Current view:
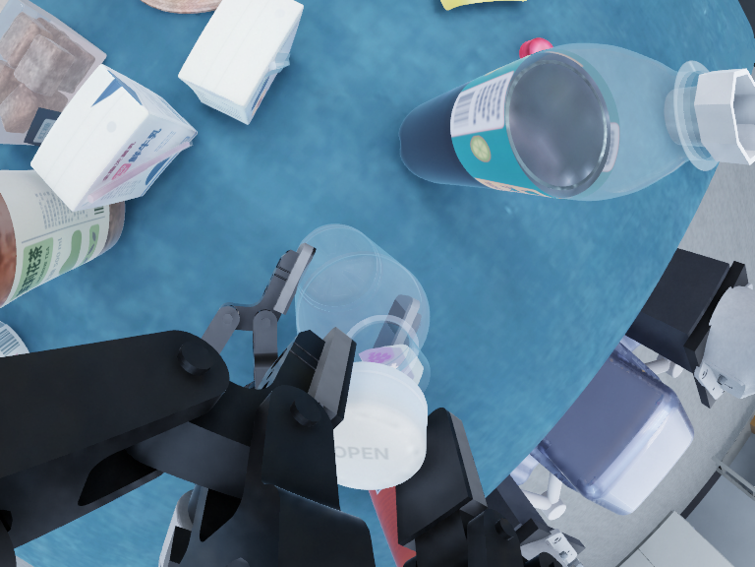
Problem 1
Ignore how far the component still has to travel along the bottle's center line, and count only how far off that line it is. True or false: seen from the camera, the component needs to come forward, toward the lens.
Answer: False
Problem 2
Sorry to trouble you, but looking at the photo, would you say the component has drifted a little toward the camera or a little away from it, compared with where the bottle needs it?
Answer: toward
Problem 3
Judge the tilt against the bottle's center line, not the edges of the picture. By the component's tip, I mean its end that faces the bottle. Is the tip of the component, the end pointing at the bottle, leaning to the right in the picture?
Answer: Yes
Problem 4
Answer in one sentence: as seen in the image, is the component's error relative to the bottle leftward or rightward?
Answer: Its error is leftward.
